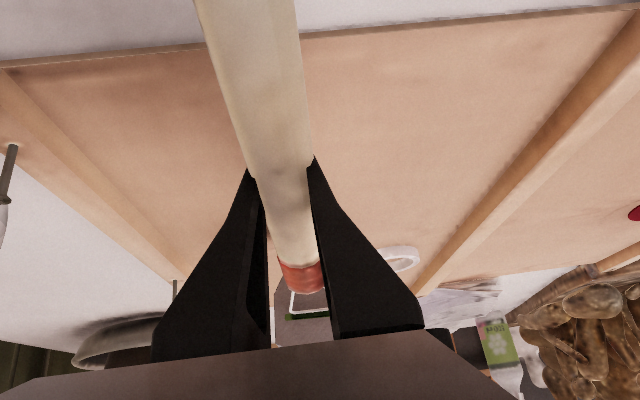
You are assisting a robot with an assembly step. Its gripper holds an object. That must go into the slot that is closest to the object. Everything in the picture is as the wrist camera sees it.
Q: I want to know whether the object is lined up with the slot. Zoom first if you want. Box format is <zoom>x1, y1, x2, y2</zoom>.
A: <zoom>260, 220, 380, 340</zoom>
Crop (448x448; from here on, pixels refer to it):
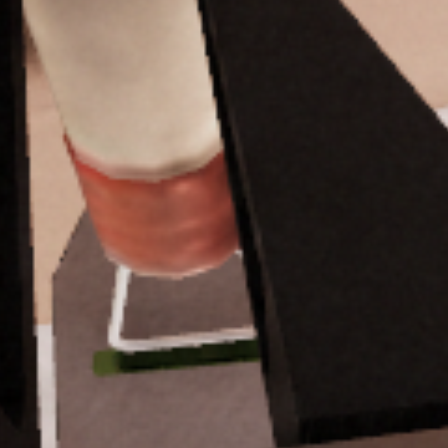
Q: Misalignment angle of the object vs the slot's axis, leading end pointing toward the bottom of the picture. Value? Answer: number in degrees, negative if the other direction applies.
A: 8
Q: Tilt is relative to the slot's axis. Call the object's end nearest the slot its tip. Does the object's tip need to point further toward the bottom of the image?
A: No
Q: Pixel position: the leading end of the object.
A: (203, 340)
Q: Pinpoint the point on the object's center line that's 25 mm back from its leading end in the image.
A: (192, 289)
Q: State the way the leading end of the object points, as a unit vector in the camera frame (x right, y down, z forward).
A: [0.06, 0.57, 0.82]
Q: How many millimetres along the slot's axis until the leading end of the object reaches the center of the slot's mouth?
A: Hard to tell from nearly end-on: about 0 to 26 mm. A side view would help.
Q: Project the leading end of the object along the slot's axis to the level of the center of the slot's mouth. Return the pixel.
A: (204, 349)
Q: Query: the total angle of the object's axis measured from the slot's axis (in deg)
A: 9°
